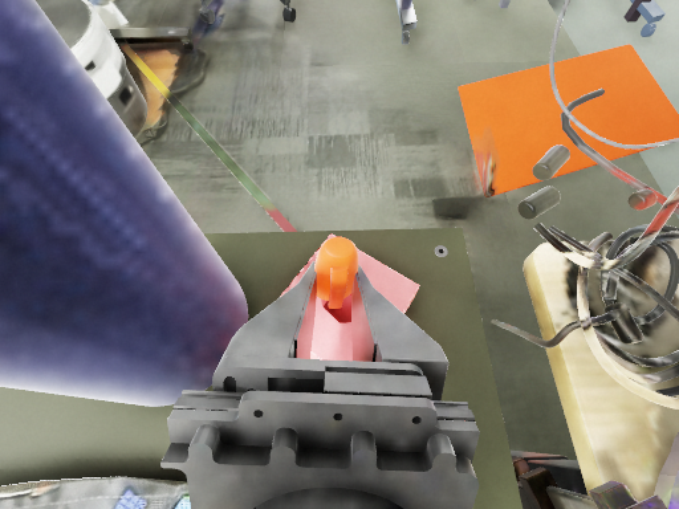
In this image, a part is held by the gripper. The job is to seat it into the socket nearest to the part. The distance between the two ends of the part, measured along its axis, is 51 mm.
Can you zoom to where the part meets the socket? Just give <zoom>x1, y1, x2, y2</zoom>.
<zoom>250, 200, 390, 340</zoom>
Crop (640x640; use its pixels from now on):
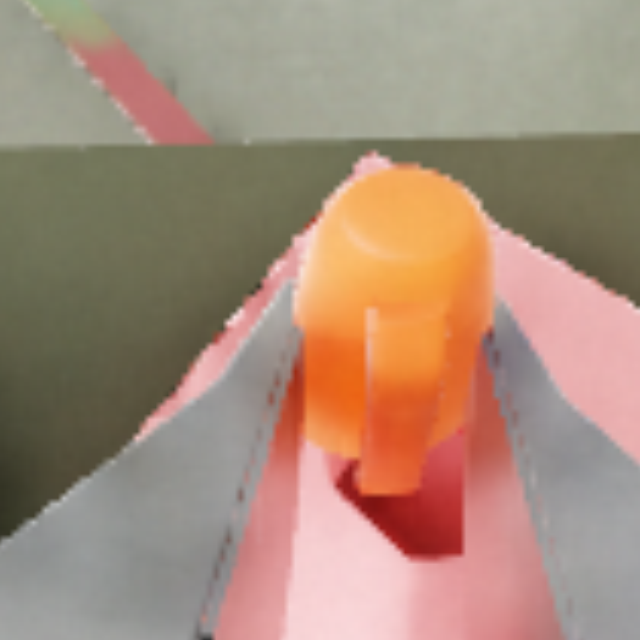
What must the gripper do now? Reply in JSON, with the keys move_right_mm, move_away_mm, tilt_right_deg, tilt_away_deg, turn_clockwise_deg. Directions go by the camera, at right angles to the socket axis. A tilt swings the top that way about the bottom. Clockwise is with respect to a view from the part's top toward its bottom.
{"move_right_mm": 5.3, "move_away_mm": -5.1, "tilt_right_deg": -5, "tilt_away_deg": 2, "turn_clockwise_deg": 0}
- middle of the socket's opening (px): (427, 460)
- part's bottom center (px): (381, 404)
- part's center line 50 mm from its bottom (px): (408, 221)
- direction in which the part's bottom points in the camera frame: [-0.07, 0.43, 0.90]
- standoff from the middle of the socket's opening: 6.8 mm
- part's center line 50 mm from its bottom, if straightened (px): (364, 205)
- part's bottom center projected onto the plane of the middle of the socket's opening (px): (383, 424)
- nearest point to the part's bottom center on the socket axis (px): (427, 441)
